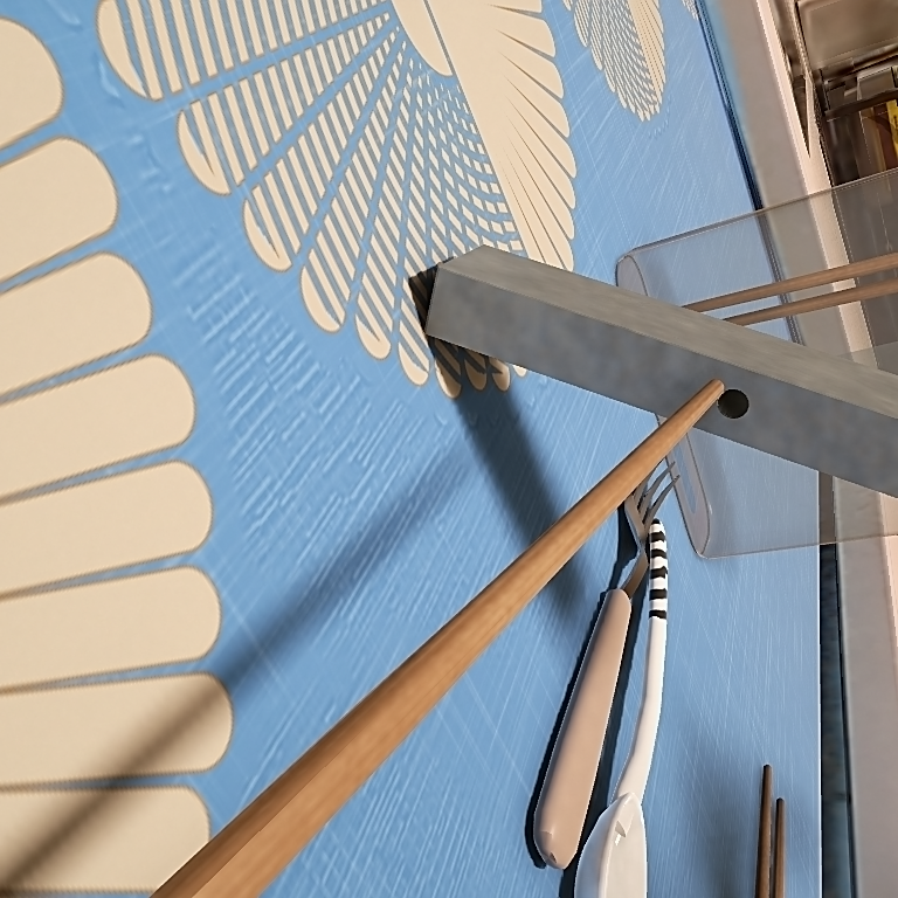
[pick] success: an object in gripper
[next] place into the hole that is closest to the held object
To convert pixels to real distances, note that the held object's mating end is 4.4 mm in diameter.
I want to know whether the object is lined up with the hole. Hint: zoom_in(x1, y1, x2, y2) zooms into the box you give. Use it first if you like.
zoom_in(640, 330, 770, 460)
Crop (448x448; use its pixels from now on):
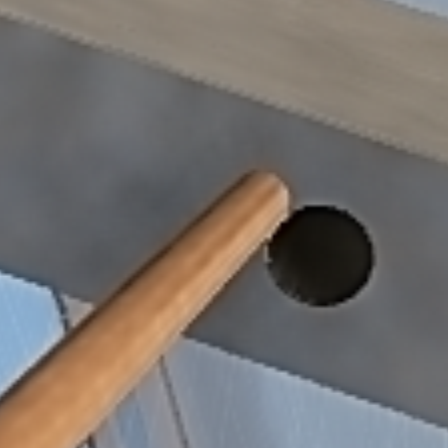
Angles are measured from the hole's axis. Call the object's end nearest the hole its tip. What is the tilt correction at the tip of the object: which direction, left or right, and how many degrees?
Left, 9°
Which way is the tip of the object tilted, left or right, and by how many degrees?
Right, 9 degrees
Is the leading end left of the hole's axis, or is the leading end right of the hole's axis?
Left
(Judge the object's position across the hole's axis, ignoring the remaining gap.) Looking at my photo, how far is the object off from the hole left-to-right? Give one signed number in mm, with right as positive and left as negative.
-5 mm
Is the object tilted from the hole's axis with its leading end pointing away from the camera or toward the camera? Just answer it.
Toward
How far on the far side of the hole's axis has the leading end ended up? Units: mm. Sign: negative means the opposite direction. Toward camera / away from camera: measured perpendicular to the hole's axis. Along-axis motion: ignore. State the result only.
-4
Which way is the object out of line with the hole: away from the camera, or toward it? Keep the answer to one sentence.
It is out of line toward the camera.
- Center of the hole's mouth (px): x=319, y=256
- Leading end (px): x=265, y=193
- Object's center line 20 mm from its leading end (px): x=153, y=306
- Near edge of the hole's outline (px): x=339, y=208
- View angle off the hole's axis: 19 degrees
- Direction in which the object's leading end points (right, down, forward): [0.54, -0.38, 0.76]
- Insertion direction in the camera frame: [0.37, -0.35, 0.86]
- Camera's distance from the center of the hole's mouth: 22.2 cm
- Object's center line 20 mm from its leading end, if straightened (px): x=219, y=295
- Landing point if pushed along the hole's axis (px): x=274, y=174
